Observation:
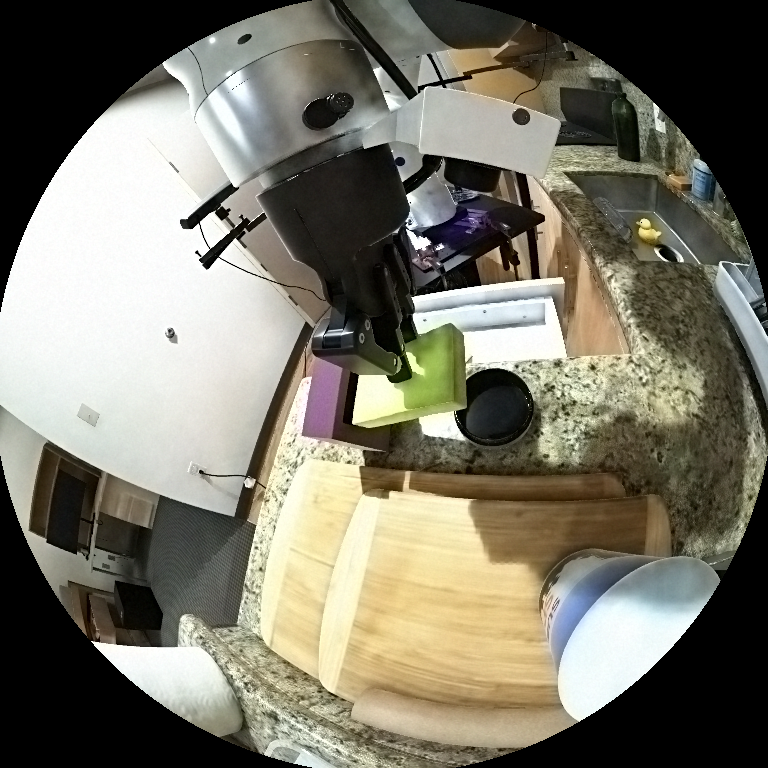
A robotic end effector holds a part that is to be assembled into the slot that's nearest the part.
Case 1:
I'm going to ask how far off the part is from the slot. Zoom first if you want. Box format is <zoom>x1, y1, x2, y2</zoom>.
<zoom>270, 310, 510, 550</zoom>
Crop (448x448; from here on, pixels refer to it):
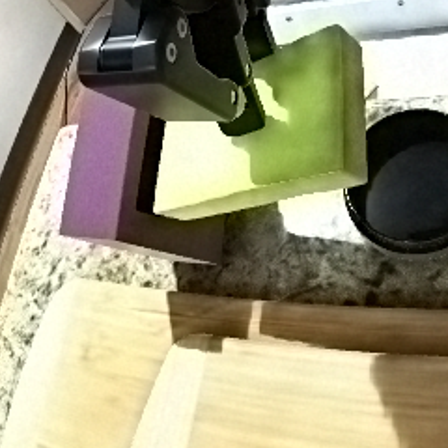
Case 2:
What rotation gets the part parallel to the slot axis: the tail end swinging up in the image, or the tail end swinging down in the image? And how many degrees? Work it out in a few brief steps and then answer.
Leading end at (174,158)
50 mm back along its center line: (239,138)
If it were straight, that would be at (257,155)
The difference has a component of 18.1 px up in the image
At about 2.02 px/mm, that's 18.1 / 2.02 = 9.0 mm
Its tail end leans asin(9.0 / 50) = 10° that way, so its leading end points down in the image
Answer: 10 degrees down
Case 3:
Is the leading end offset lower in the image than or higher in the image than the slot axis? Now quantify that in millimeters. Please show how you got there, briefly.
Leading end at (174,158), slot at (158,150)
Gap along the axis ≈ 11.3 mm
Pushed straight in, it lands at (157,159)
Its miss has a component of 9.0 px down in the image
Scale that way ≈ 1.77 px/mm
Offset = 9.0 / 1.77 = 5.1 mm
Answer: 5.1 mm lower
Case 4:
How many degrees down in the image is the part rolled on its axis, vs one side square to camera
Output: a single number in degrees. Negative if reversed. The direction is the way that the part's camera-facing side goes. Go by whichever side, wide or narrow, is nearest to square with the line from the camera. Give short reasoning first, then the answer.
Across its leading end, its midline runs from (167,217) to (181,104)
Square to the camera, that would run from (192,216) to (156,100)
So it's rolled about 31° up in the image
Answer: -31
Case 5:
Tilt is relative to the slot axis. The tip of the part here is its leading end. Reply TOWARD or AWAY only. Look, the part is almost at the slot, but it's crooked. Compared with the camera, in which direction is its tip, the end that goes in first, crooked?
AWAY
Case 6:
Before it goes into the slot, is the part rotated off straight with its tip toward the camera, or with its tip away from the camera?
It's rotated with its tip away from the camera.
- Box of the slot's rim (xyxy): [135, 81, 179, 219]
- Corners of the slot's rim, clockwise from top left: (154,81), (179,98), (163,219), (135,210)
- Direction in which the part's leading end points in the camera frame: [-0.68, 0.23, 0.69]
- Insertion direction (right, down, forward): [-0.88, 0.05, 0.47]
